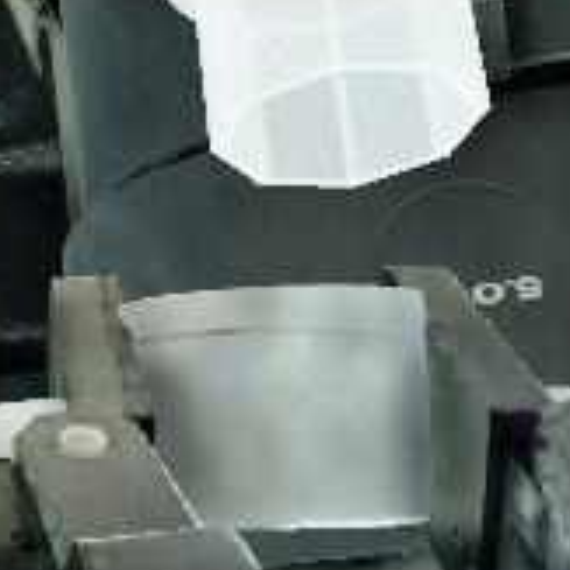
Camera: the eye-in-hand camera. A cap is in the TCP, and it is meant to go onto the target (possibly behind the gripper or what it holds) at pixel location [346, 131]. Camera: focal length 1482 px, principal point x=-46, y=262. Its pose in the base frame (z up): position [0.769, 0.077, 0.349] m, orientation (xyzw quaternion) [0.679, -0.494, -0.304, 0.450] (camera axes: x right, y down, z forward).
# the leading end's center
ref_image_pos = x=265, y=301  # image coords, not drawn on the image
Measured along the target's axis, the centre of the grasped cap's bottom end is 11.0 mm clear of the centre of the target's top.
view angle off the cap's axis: 82.6°
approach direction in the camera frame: [-0.03, -0.91, 0.41]
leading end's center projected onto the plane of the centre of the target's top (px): x=253, y=208
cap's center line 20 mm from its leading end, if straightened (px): x=289, y=486
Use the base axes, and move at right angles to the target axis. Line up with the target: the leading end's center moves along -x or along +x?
+x
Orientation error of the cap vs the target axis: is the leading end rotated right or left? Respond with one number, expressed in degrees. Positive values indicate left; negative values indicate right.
-3.8
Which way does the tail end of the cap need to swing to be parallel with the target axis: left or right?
right
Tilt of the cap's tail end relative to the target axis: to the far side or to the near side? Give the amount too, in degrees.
far side, 14.3°
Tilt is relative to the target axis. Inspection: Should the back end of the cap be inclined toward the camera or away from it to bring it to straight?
The back end should be inclined 14.3° toward the camera.
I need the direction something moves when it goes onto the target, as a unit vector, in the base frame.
[0.00, 0.00, -1.00]
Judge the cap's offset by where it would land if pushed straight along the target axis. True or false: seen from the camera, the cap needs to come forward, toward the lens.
True
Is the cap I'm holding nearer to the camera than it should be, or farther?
It's farther than it should be.
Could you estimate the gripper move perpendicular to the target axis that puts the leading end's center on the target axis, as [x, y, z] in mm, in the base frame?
[17.8, -0.2, 0.0]
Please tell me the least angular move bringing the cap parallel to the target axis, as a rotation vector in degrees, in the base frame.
[-5, 14, 0]
